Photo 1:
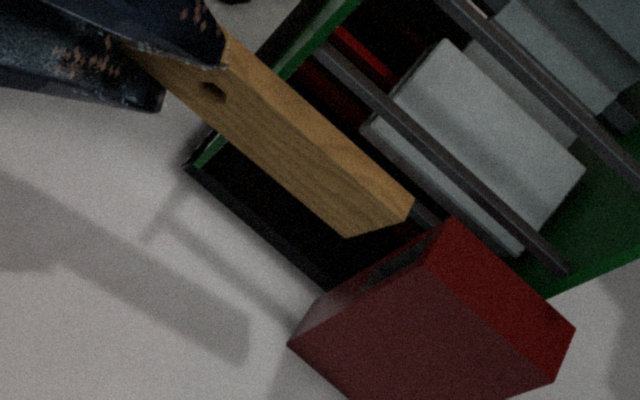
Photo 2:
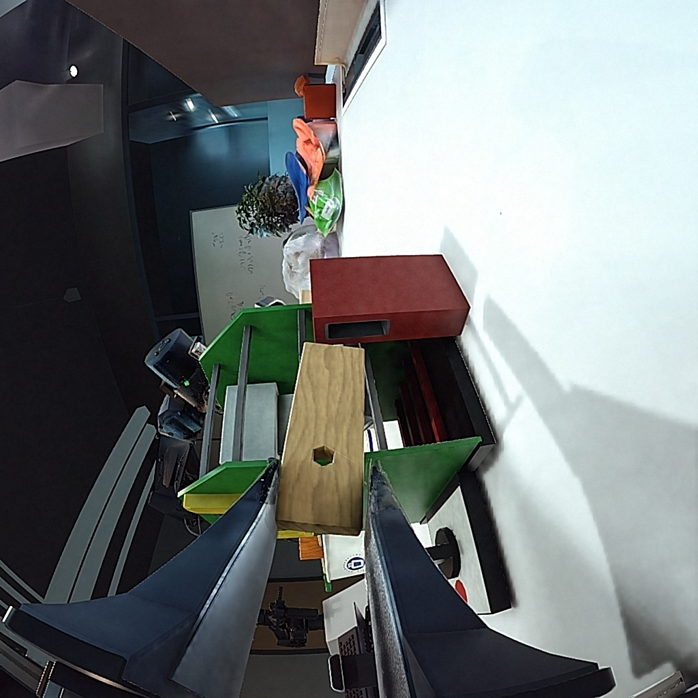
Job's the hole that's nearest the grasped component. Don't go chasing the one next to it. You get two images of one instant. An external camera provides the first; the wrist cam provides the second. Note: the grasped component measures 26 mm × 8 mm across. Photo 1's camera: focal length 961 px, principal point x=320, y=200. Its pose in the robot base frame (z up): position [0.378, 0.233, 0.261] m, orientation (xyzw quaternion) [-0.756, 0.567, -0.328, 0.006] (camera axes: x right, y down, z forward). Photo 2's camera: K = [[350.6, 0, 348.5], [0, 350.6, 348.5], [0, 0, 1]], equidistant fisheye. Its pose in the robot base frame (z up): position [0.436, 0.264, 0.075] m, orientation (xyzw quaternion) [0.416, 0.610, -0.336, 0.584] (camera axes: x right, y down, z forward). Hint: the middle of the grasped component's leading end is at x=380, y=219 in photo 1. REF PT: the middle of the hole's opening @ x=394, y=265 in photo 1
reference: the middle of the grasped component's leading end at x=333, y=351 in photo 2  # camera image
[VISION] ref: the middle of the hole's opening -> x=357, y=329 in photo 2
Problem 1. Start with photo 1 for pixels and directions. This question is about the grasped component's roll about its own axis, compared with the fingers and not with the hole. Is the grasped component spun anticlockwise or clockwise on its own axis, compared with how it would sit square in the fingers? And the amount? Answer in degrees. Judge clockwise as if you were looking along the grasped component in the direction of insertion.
Clockwise, 5°

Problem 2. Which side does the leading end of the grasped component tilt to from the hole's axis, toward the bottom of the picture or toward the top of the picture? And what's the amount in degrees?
Up, 1°

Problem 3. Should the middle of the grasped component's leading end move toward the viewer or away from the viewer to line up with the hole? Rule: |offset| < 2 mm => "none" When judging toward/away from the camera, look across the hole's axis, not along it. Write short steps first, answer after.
Photo 1: leading end at x=380, y=219, hole at x=394, y=265
Photo 2: leading end at x=333, y=351, hole at x=357, y=329
Let g be the gap along the axis, d the offset away from photo 1's camera, and s the offset downward in photo 1
s ≈ -6.6 mm
In photo 1 it looks 10.7 mm out along the axis: 0.97 g + 0.24 d = 10.7
In photo 2 it looks -12.1 mm across the axis (right is positive): 0.67 d + 0.74 s = -12.1
Solving: g = 13.7 mm, d = -10.8 mm
=> Away

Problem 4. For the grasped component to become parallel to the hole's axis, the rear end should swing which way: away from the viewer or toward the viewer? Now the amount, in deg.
Away, 12°

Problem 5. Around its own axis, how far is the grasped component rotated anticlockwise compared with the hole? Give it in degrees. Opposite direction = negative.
-6

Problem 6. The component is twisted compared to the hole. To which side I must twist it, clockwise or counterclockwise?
Counterclockwise
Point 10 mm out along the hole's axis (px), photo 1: x=367, y=241
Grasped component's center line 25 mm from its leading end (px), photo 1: x=311, y=160
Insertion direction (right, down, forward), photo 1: [0.74, 0.66, 0.14]
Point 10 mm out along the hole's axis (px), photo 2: x=360, y=345
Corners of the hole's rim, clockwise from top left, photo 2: x=327, y=324, x=387, y=320, x=385, y=334, x=328, y=339
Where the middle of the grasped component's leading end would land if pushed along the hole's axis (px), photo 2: x=331, y=329
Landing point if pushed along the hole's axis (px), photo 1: x=417, y=253
